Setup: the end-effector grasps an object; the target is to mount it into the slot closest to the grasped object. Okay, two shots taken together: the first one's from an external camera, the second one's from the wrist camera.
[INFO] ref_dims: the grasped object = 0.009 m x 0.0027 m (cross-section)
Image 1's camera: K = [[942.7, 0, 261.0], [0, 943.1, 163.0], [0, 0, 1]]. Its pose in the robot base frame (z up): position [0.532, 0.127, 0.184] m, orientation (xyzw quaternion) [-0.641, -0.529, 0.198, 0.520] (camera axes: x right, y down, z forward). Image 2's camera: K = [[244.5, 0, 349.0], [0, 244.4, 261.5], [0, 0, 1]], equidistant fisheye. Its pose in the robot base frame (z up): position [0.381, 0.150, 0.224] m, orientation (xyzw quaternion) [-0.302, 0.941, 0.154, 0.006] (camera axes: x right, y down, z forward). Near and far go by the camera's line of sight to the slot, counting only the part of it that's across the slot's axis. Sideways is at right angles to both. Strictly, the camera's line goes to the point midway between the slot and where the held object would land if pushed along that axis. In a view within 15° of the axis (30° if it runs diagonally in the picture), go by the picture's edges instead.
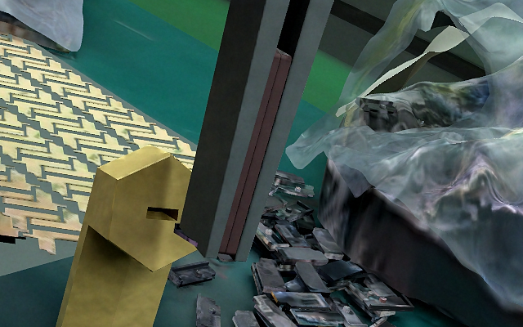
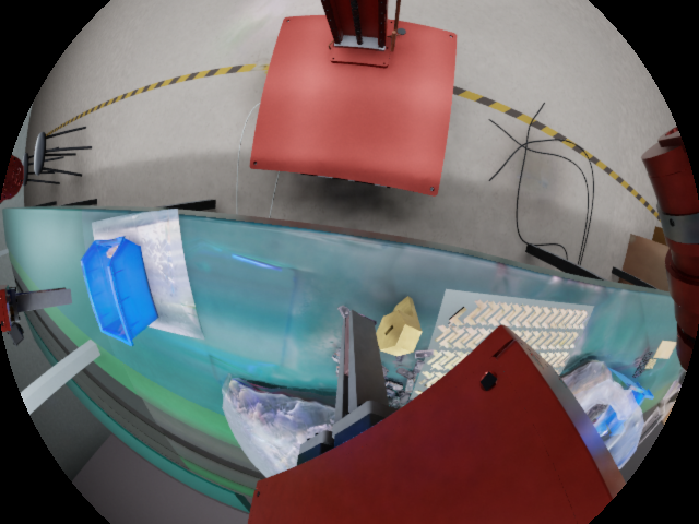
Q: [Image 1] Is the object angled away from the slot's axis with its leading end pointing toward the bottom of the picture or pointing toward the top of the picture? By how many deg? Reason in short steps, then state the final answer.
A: Leading end at (189, 227)
10 mm back along its center line: (202, 235)
If it were straight, that would be at (203, 236)
The difference has a component of 0.1 px toward the top of the picture
At about 3.75 px/mm, that's 0.1 / 3.75 = 0.0 mm
Its tail end leans asin(0.0 / 10) = 0° that way
So: 0°

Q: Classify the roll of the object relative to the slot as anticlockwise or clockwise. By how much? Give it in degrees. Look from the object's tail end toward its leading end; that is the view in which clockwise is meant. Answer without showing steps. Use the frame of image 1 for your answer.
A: Anticlockwise, 4°

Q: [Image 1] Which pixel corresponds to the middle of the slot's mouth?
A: (162, 214)

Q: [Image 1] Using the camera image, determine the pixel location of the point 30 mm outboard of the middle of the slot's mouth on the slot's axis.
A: (202, 238)

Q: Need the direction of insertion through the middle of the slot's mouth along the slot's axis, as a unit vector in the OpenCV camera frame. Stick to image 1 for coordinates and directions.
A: [-0.44, -0.17, 0.88]

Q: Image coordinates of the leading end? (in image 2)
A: (373, 326)

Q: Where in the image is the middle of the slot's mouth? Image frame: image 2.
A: (389, 330)

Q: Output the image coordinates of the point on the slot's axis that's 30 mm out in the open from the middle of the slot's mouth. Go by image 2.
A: (359, 317)

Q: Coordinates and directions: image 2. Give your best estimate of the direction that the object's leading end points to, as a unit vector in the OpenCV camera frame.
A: [0.80, 0.45, 0.40]

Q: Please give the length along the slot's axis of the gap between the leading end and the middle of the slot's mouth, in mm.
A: 14.3 mm

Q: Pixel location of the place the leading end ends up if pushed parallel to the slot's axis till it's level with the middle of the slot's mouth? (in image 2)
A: (386, 332)

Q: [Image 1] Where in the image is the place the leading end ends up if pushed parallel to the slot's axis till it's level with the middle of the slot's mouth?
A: (170, 216)

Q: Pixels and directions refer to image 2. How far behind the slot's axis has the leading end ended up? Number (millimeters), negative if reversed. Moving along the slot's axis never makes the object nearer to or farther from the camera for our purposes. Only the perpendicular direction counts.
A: 1.8

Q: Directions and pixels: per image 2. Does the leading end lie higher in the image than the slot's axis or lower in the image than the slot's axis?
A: Lower

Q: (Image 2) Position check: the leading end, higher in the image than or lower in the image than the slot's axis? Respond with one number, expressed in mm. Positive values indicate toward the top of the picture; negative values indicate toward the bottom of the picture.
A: -2.1
